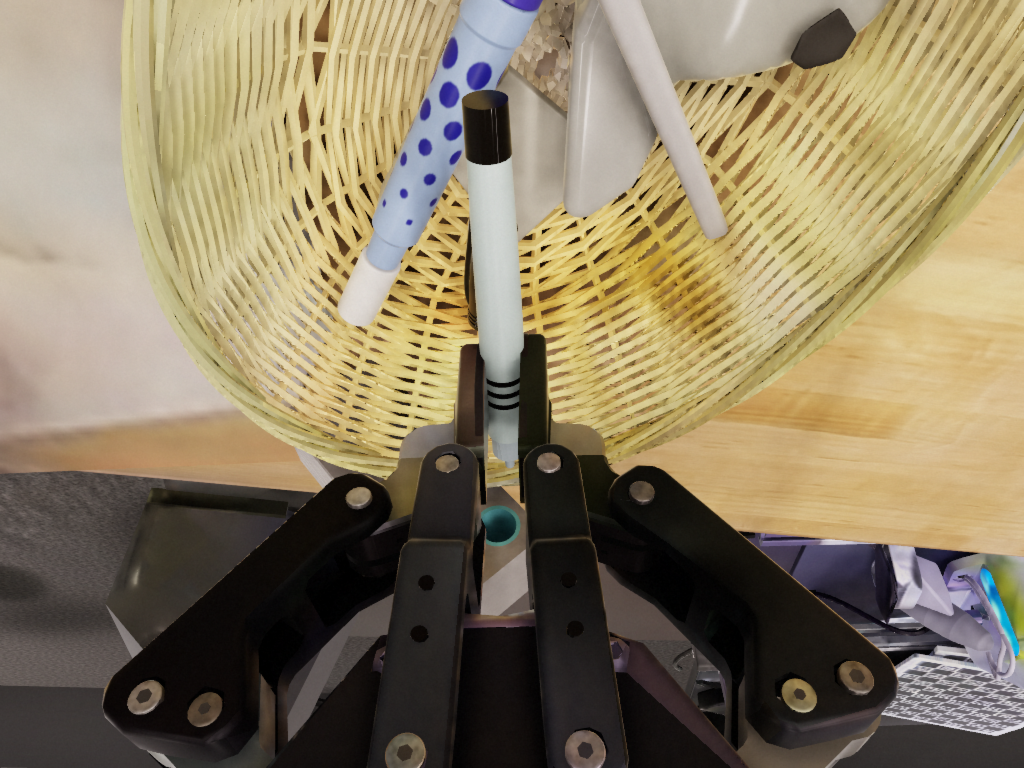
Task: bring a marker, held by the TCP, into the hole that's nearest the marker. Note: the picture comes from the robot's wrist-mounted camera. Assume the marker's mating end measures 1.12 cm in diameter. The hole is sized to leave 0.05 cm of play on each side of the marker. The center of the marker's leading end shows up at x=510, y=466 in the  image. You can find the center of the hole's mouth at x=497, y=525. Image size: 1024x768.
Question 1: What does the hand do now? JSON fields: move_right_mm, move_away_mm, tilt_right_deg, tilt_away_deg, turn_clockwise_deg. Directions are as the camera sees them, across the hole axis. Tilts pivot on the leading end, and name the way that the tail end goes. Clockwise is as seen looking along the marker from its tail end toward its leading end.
{"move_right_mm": -5.3, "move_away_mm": -0.6, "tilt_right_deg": 0, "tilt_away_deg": -6, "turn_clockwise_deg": 0}

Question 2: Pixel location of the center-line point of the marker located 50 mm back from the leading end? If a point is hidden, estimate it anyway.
x=501, y=336

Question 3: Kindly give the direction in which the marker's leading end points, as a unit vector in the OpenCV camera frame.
[0.04, 0.71, 0.70]

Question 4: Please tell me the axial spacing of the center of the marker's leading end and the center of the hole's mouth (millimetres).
33.8 mm

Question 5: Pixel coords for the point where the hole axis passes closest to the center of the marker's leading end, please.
x=492, y=470

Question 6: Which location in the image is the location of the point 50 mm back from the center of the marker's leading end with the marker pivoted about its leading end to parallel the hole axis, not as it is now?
x=502, y=352

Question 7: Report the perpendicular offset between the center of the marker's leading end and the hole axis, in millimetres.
5.3 mm
